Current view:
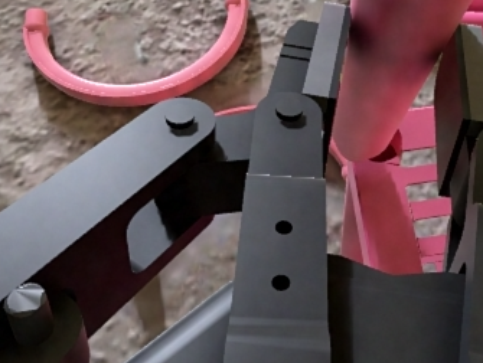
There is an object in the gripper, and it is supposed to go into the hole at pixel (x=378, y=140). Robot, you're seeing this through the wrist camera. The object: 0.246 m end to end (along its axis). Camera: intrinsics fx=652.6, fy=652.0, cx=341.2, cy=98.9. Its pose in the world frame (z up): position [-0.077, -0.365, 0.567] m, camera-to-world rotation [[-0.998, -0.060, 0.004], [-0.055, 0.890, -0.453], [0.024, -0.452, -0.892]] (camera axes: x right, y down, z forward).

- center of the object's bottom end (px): (356, 141)
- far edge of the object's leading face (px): (360, 122)
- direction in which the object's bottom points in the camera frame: [-0.05, 0.28, 0.96]
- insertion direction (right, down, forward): [-0.02, 0.45, 0.89]
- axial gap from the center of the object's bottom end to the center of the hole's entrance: 4.3 mm
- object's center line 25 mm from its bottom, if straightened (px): (359, 117)
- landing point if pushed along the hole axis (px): (356, 145)
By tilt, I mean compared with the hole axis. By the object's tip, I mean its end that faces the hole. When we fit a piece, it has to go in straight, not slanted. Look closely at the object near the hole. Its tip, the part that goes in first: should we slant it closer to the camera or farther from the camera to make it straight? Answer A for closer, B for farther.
A
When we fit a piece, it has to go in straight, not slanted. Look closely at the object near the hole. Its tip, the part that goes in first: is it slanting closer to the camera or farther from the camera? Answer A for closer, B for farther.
B
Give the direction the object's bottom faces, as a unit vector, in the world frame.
[0.04, -0.18, -0.98]
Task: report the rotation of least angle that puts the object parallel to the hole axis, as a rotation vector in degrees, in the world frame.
[11, 2, 0]
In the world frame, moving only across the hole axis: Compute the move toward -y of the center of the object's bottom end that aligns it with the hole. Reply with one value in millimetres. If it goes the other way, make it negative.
3.4
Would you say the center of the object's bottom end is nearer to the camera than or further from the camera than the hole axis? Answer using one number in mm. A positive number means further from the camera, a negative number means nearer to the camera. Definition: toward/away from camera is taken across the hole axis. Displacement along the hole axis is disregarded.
-4.3
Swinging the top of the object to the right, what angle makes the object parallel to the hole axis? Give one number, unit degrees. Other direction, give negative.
-3
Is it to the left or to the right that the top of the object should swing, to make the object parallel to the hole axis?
left
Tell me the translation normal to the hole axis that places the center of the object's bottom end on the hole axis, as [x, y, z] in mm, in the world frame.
[-9.5, -3.4, 0.0]
